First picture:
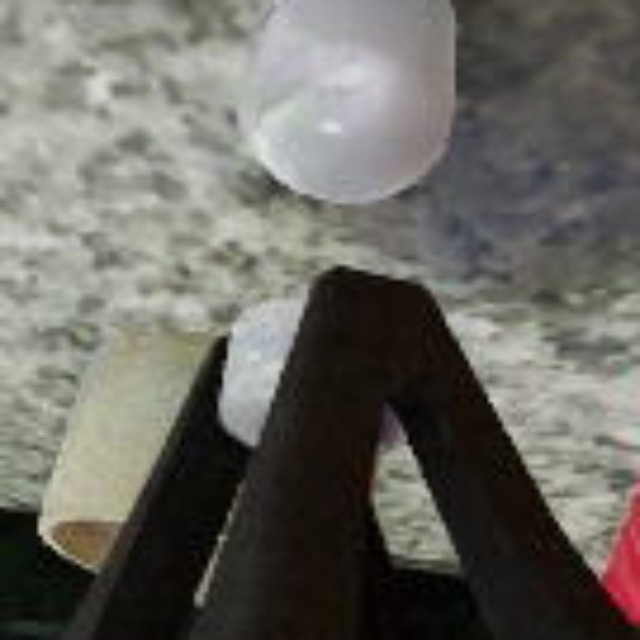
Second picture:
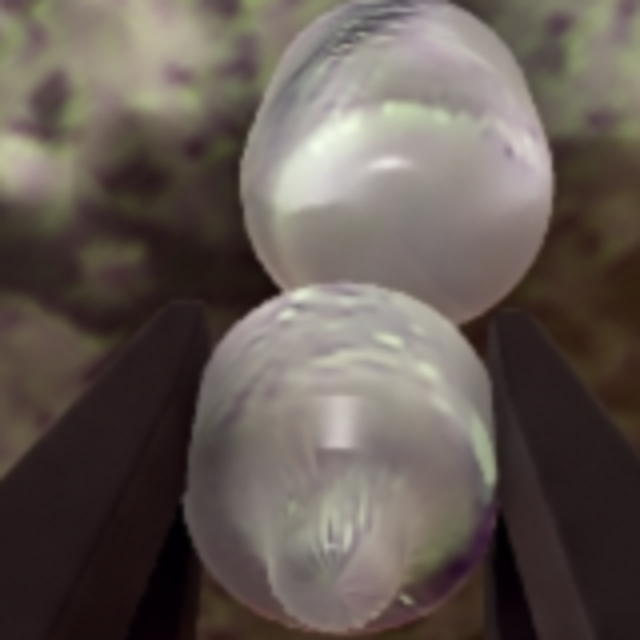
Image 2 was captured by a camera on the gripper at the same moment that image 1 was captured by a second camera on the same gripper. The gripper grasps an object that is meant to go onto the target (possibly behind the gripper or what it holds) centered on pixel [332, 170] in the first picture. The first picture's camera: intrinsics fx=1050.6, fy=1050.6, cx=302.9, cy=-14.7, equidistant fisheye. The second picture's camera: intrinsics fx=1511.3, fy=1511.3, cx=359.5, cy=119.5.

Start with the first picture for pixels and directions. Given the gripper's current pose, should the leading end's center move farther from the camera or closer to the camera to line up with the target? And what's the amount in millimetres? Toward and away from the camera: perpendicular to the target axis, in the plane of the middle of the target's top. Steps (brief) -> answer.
The first picture: leading end at (325, 337), target at (332, 170)
The second picture: leading end at (346, 409), target at (395, 231)
Let g be the gap along the axis, d the offset away from the first picture's camera, and s the offset to the right in the first picture
s ≈ 3.0 mm
In the first picture it looks 20.6 mm out along the axis: 0.81 g + 0.59 d - 0.01 s = 20.6
In the second picture it looks -3.5 mm across the axis (right is positive): -0.88 d + 0.47 s = -3.5
Solving: g = 21.4 mm, d = 5.6 mm
Answer: 5.6 mm closer
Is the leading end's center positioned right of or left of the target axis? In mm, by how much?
3.0 mm right
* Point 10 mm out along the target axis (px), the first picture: (320, 234)
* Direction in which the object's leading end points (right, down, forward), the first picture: [0.15, -0.69, 0.71]
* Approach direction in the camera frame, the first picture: [0.17, -0.68, 0.71]
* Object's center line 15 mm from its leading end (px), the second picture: (337, 530)
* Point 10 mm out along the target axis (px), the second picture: (394, 281)
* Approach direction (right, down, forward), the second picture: [0.03, -0.35, 0.94]
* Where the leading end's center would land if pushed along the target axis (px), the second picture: (355, 283)
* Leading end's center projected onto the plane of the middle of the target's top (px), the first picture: (350, 198)
